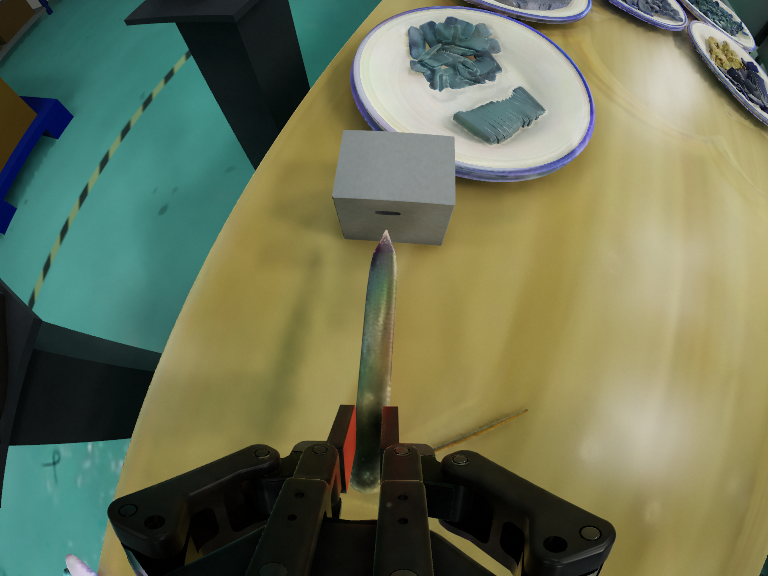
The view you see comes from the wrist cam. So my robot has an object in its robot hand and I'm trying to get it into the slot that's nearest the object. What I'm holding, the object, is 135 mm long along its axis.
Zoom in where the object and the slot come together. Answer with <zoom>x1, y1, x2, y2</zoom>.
<zoom>300, 170, 470, 340</zoom>
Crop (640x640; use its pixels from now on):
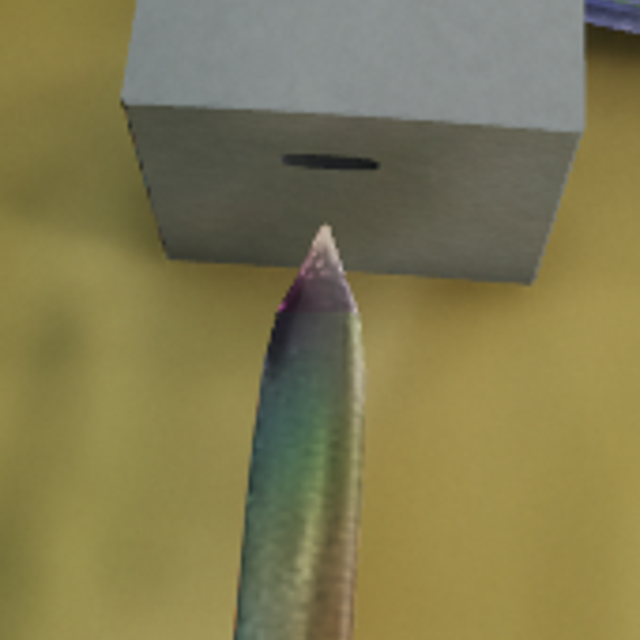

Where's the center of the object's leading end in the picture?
x=325, y=225

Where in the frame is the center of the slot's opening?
x=329, y=162

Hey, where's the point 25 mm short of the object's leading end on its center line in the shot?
x=312, y=376

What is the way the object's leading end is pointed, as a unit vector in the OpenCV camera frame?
[0.07, -0.91, 0.41]

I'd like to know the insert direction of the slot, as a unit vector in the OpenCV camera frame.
[0.08, -0.96, 0.27]

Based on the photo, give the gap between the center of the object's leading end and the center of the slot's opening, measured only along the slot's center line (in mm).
13.1

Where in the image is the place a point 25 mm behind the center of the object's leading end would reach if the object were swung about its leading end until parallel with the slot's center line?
x=311, y=387

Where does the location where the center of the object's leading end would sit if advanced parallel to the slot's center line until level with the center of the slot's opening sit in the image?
x=332, y=146

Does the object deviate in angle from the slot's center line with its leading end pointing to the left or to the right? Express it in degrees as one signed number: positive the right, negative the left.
0.0

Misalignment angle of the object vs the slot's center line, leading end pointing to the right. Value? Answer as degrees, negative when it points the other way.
0.0

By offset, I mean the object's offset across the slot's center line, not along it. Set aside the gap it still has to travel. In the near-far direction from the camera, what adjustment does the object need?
Move it farther from the camera.

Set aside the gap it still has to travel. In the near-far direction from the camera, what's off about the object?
It's too near the camera.

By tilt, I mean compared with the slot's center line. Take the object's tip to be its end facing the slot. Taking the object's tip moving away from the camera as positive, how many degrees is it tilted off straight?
8.6°
